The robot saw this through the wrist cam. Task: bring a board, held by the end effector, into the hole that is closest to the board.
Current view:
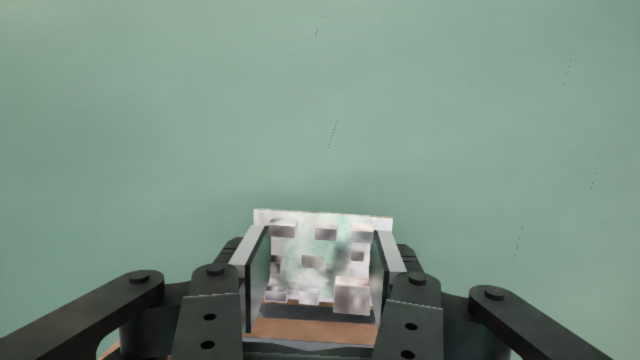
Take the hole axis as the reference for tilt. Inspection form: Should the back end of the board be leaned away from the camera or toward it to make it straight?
The back end should be leaned 10° away from the camera.

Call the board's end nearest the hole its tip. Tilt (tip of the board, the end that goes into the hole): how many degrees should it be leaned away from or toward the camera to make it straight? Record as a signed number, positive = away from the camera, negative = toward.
-10°

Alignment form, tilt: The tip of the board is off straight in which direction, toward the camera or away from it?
The tip is off straight by 10° away from the camera.

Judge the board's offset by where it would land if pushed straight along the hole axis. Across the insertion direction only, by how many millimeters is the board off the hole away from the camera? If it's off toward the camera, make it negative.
-2.4 mm
